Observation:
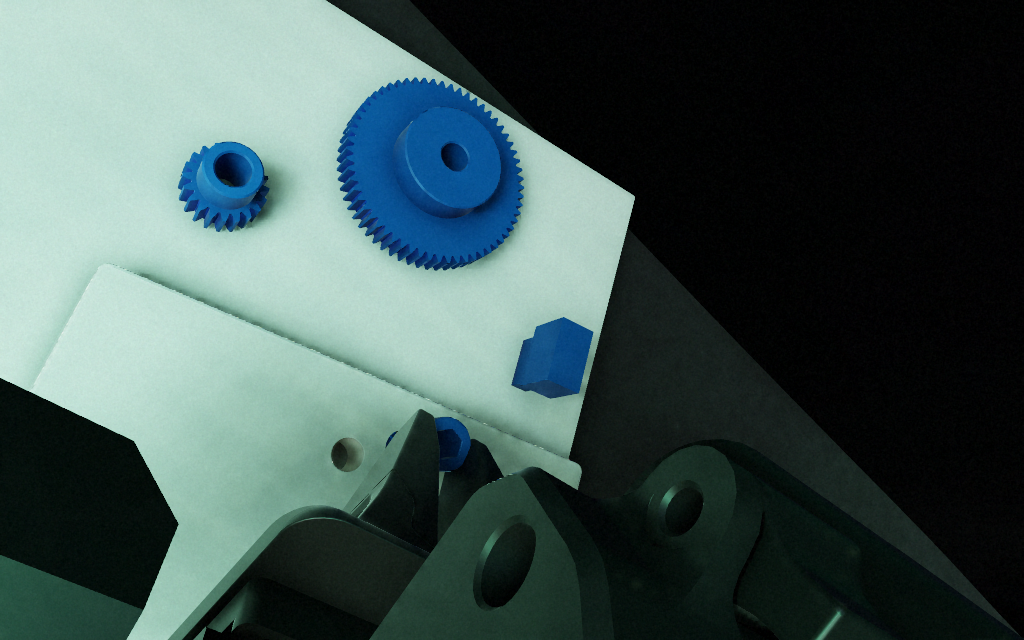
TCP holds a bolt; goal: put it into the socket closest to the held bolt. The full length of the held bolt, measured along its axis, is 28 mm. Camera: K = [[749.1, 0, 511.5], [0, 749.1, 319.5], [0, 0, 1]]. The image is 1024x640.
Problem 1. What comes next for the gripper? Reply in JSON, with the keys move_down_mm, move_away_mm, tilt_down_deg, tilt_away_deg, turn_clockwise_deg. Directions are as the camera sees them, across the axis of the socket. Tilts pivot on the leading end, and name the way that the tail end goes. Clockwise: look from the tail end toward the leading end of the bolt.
{"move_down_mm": 0.4, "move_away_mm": -9.8, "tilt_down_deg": -2, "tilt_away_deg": -1, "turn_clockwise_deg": 0}
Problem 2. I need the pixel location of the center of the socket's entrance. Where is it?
(347, 454)
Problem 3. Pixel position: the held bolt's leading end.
(399, 446)
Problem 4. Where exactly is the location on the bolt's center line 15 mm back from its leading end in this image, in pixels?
(423, 445)
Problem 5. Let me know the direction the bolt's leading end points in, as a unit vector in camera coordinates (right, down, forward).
[-0.52, 0.16, 0.84]
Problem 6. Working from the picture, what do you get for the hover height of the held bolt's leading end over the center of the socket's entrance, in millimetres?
12.7
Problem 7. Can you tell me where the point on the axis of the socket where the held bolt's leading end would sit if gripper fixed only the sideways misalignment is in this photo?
(363, 452)
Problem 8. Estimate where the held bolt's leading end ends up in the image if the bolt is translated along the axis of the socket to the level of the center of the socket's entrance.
(382, 448)
